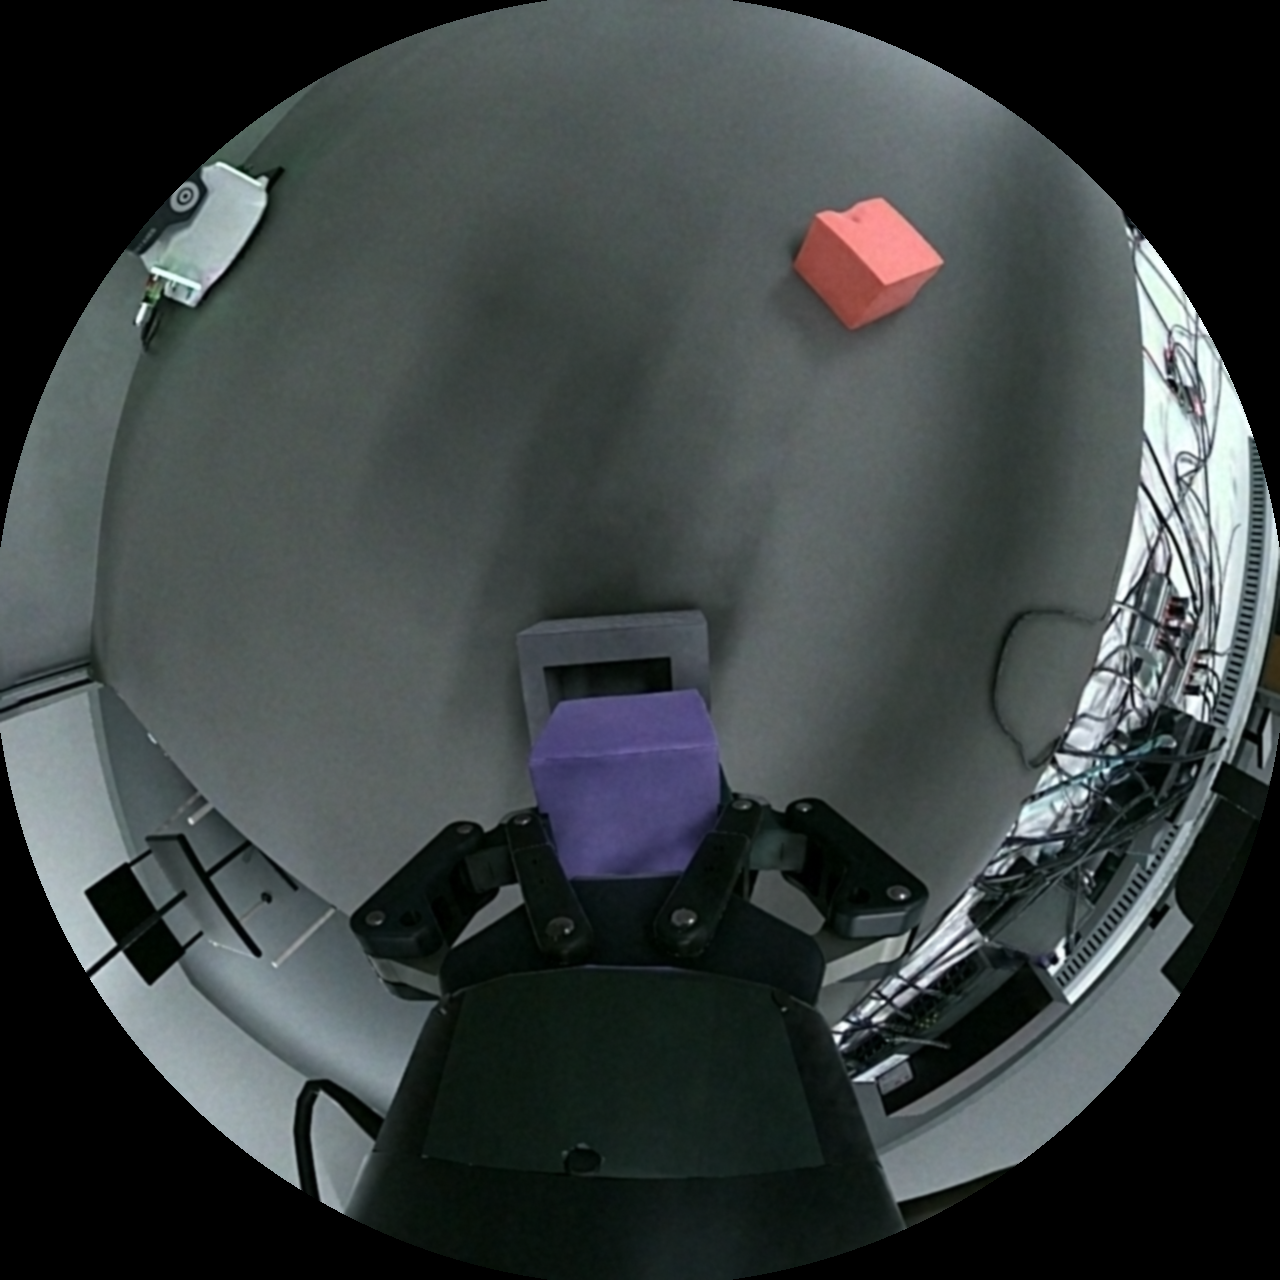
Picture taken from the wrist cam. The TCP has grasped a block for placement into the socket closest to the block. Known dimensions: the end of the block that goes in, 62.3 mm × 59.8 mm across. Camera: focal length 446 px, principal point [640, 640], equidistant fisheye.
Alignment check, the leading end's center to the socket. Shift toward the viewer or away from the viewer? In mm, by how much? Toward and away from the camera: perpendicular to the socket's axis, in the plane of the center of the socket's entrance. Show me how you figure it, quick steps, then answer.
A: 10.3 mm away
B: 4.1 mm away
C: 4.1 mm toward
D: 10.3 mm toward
Leading end at [632, 753], socket at [612, 720]
Gap along the axis ≈ 22.4 mm
Pushed straight in, it lands at [636, 734]
Its miss has a component of 7.5 px away from the viewer
Scale that way ≈ 1.81 px/mm
Offset = 7.5 / 1.81 = 4.1 mm
Answer: C
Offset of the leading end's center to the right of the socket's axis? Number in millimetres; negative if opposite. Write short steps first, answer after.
Leading end at [632, 753], socket at [612, 720]
Gap along the axis ≈ 22.4 mm
Pushed straight in, it lands at [636, 734]
Its miss has a component of 27.1 px to the right
Scale that way ≈ 1.97 px/mm
Offset = 27.1 / 1.97 = 13.8 mm
Answer: 13.8
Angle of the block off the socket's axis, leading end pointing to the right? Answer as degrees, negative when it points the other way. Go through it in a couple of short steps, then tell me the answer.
Leading end at [632, 753]
50 mm back along its center line: [632, 813]
If it were straight, that would be at [621, 811]
The difference has a component of 11.7 px to the right
At about 2.77 px/mm, that's 11.7 / 2.77 = 4.2 mm
Its tail end leans asin(4.2 / 50) = 5° that way, so its leading end points to the left
Answer: -5
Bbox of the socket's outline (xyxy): [542, 656, 677, 773]
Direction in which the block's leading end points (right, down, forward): [-0.02, -0.20, 0.98]
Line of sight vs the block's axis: 26°
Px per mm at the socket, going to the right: 2.0
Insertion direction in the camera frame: [0.07, -0.19, 0.98]
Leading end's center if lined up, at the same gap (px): [605, 737]
